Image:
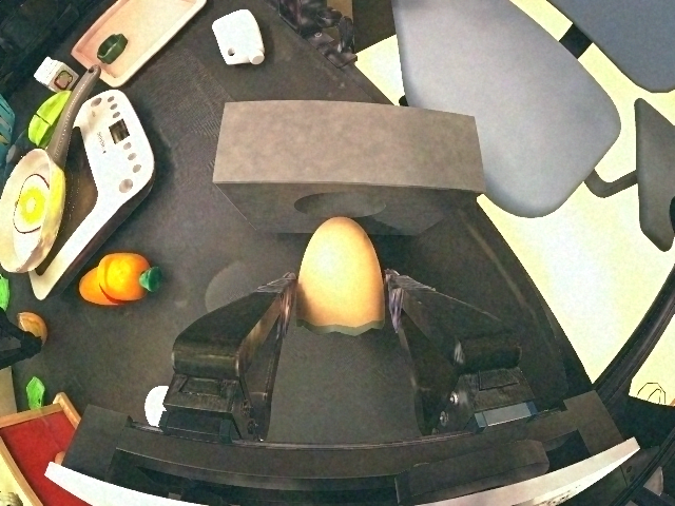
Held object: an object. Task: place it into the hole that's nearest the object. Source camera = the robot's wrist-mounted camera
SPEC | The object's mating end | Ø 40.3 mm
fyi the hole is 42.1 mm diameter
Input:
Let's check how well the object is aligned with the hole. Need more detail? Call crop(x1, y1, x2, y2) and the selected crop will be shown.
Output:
crop(240, 100, 460, 320)
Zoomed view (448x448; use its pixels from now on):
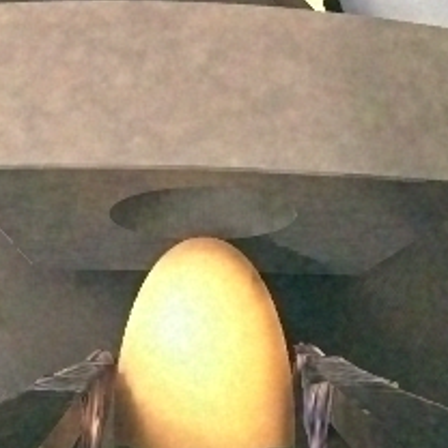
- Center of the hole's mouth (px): [202, 217]
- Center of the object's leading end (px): [203, 237]
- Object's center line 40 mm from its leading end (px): [204, 407]
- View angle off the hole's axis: 74°
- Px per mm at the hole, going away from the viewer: 1.2
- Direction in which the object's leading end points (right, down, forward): [0.00, -1.00, -0.03]
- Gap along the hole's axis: 3.5 mm
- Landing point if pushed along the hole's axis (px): [203, 223]
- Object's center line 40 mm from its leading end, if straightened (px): [202, 410]

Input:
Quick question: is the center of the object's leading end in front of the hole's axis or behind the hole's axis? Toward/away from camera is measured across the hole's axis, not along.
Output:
Behind

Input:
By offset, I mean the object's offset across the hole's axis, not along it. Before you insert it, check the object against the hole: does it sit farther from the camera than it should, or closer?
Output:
Farther

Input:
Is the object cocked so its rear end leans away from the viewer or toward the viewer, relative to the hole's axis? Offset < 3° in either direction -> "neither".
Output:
Away
